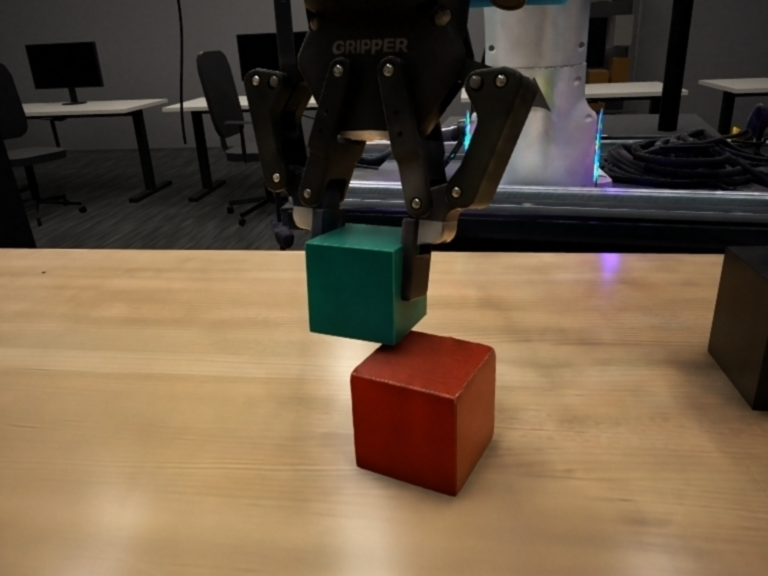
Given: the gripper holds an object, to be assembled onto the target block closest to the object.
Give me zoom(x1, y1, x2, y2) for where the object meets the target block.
zoom(110, 100, 540, 530)
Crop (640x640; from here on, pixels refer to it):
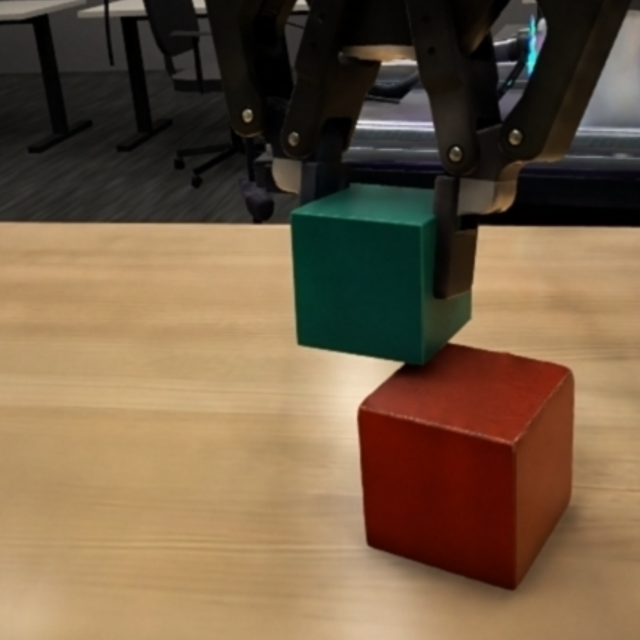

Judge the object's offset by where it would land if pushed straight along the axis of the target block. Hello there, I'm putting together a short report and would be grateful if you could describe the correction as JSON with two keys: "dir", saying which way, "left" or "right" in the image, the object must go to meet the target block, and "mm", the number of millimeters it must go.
{"dir": "right", "mm": 25}

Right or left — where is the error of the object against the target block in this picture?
Left

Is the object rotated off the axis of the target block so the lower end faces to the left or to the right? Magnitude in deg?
left, 2°

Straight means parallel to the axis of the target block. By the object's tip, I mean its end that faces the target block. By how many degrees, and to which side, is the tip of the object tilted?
2° to the left

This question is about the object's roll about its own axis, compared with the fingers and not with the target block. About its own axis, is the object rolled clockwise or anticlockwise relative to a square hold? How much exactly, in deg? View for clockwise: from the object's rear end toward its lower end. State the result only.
anticlockwise, 5°

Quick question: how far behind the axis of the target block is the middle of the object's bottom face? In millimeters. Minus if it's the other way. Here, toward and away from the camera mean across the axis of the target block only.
32

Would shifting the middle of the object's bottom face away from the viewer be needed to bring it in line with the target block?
no

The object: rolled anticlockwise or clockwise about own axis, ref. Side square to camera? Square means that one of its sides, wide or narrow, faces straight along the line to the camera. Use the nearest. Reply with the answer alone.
clockwise

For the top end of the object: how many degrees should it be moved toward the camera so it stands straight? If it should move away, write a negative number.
+4°

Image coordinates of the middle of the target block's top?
(468, 384)

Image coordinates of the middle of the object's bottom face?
(387, 332)

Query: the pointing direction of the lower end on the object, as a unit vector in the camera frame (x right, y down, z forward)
[0.01, 0.95, 0.31]

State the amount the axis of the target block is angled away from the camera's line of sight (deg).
62°

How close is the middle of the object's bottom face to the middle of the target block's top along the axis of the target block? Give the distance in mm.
3 mm

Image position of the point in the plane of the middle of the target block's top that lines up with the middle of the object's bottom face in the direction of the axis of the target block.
(387, 340)

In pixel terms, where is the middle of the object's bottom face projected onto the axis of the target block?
(468, 375)
